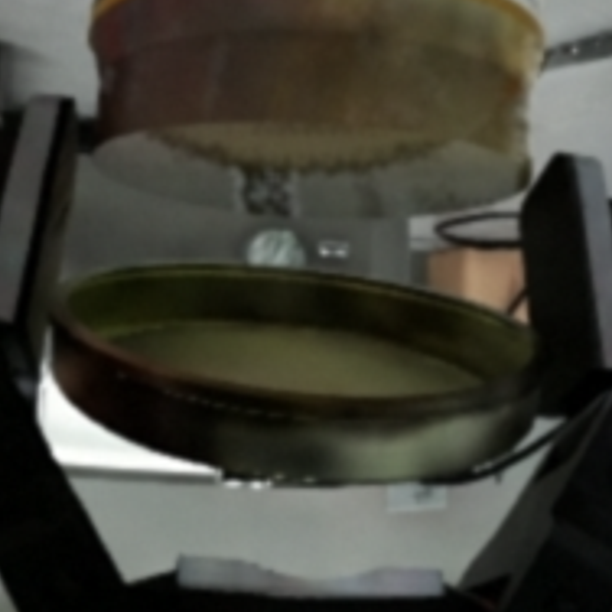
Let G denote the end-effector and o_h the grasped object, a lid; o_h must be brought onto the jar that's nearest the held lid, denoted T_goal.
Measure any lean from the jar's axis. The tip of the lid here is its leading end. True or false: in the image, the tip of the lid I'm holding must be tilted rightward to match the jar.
False
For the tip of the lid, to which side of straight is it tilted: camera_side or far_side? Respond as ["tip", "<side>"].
["tip", "camera_side"]
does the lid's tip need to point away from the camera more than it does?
yes
